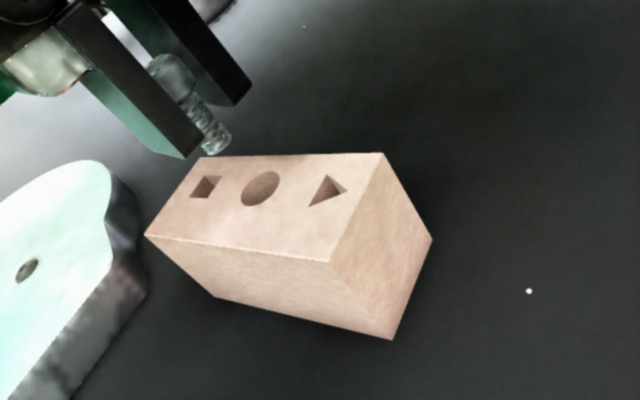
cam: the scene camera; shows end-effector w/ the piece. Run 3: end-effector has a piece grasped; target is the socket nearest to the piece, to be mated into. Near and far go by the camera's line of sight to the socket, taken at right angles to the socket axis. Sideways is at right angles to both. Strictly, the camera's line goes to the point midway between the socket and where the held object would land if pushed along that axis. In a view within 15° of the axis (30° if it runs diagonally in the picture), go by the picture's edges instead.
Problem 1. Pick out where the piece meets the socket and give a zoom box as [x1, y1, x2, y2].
[110, 40, 330, 260]
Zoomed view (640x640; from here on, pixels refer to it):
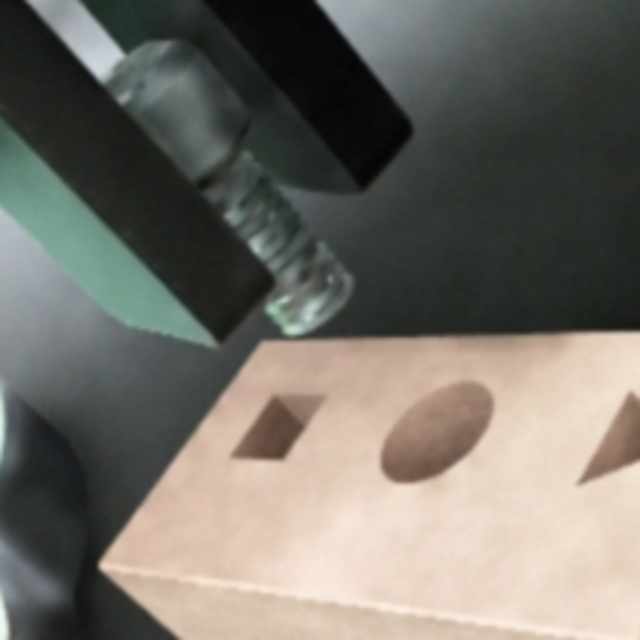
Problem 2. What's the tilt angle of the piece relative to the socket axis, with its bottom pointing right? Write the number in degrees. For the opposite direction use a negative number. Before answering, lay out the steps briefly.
Bottom at [317, 303]
20 mm back along its center line: [166, 126]
If it were straight, that would be at [168, 127]
The difference has a component of 1.0 px left
At about 12.56 px/mm, that's 1.0 / 12.56 = 0.1 mm
Its tail end leans asin(0.1 / 20) = 0° that way
Answer: 0
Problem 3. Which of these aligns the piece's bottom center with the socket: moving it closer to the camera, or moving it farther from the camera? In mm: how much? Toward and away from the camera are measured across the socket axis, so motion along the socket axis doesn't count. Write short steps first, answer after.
Bottom at [317, 303], socket at [436, 431]
Gap along the axis ≈ 20.0 mm
Pushed straight in, it lands at [440, 449]
Its miss has a component of 16.2 px closer to the camera
Scale that way ≈ 5.6 px/mm
Offset = 16.2 / 5.6 = 2.9 mm
Answer: 2.9 mm farther
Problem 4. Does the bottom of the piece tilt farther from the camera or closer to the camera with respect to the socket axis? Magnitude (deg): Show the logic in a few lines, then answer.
Bottom at [317, 303]
20 mm back along its center line: [166, 126]
If it were straight, that would be at [168, 127]
The difference has a component of 2.3 px farther from the camera
At about 4.06 px/mm, that's 2.3 / 4.06 = 0.6 mm
Its tail end leans asin(0.6 / 20) = 2° that way, so its bottom points closer to the camera
Answer: 2° closer
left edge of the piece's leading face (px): [282, 331]
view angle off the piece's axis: 66°
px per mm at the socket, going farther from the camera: 5.5
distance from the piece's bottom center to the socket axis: 3.0 mm
